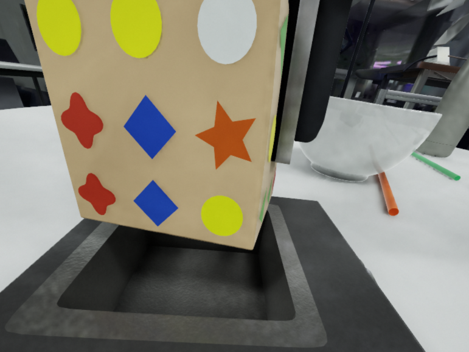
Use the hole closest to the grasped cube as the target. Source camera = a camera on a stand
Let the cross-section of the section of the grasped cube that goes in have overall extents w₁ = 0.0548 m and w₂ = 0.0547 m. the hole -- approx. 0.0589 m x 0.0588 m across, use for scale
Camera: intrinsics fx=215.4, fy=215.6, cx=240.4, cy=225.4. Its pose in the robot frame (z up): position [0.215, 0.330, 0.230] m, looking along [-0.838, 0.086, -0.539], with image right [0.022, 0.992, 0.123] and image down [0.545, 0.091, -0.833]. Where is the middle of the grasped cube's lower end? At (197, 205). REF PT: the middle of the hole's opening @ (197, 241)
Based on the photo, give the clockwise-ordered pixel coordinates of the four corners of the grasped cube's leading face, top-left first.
(78, 219), (169, 180), (272, 196), (252, 254)

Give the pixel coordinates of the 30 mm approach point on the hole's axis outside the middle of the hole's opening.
(199, 156)

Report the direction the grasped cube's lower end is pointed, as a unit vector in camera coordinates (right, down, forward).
[-0.09, 0.90, 0.43]

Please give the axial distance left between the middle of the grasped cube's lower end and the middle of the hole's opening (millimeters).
6.8

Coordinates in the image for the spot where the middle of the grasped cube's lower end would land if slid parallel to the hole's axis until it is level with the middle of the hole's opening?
(197, 220)

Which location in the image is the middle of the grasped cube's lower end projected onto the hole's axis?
(198, 225)

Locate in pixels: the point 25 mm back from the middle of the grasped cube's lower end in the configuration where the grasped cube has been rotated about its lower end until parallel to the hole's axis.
(198, 138)

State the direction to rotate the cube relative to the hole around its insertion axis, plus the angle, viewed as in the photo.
counterclockwise, 15.1°

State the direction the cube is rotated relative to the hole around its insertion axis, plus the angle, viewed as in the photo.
clockwise, 15.1°

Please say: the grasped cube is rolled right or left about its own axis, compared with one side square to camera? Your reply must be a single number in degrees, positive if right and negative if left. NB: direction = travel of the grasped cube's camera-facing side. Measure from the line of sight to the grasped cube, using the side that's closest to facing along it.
-23.3

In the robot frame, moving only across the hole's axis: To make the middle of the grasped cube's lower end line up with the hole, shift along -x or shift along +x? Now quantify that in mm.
14.2 mm +x

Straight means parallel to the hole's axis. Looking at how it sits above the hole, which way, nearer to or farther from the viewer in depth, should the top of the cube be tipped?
Toward the viewer

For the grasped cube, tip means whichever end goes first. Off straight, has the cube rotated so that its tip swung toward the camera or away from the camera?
Toward the camera

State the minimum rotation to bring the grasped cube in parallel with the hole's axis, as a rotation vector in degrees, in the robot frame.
[-2, 7, 0]

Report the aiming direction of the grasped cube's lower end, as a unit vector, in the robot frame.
[0.13, 0.03, -0.99]

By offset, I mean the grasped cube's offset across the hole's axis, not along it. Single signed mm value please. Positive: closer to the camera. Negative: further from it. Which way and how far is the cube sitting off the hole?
-14.4

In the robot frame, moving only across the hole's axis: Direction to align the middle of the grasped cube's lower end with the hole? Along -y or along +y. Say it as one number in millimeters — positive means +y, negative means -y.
2.3

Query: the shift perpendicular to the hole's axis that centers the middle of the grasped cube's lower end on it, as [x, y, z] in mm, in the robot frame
[14.2, 2.3, 0.0]
